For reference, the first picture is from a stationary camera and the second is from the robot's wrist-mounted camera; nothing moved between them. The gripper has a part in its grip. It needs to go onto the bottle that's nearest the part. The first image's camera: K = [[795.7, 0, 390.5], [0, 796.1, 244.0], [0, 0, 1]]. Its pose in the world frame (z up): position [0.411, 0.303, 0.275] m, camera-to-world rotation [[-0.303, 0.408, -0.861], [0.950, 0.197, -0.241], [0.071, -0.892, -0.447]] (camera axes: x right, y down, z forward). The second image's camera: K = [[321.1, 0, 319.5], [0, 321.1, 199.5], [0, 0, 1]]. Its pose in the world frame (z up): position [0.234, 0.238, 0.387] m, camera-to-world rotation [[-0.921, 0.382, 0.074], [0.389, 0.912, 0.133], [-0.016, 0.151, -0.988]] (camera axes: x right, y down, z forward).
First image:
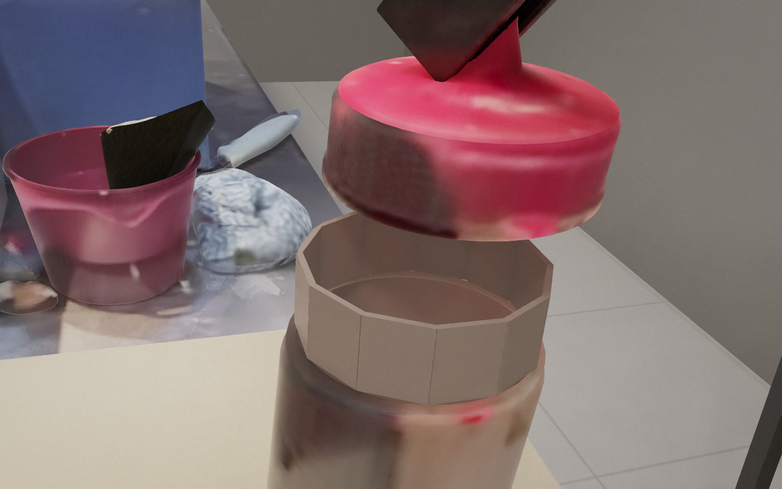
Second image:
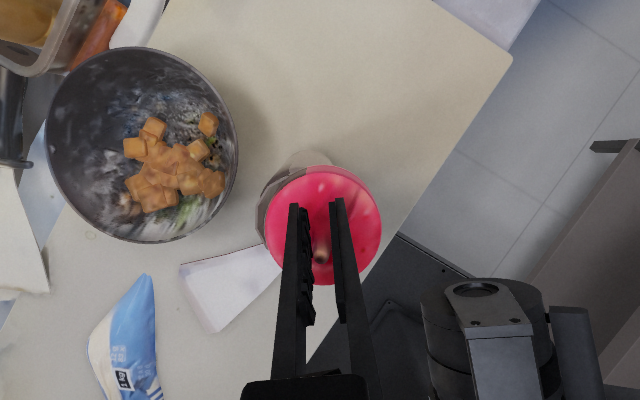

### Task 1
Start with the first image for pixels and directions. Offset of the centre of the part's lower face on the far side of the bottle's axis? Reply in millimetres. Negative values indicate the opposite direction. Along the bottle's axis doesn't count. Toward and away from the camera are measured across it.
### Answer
+13.4
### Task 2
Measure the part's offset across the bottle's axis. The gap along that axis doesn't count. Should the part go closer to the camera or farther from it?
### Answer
Closer
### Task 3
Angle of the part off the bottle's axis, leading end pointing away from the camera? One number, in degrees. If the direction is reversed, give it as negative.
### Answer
+1
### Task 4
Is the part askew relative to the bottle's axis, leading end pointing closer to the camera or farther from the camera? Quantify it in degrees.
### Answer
Farther, 1 degree
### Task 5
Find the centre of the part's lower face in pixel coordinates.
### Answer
[461, 176]
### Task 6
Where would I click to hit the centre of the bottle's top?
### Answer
[426, 258]
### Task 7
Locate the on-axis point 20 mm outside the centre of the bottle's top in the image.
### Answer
[435, 170]
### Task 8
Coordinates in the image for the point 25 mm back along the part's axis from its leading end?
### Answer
[473, 64]
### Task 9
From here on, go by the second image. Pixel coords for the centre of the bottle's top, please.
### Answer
[299, 219]
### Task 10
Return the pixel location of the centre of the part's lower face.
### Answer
[323, 219]
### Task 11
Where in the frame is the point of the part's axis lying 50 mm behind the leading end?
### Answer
[318, 246]
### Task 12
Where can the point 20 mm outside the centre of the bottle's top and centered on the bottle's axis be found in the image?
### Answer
[296, 227]
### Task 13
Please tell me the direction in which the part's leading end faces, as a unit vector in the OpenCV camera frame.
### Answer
[0.04, -0.16, 0.99]
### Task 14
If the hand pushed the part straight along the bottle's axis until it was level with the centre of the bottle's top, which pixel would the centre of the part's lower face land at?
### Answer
[323, 214]
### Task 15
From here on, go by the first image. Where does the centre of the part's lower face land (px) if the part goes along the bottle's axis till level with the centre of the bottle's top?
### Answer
[454, 233]
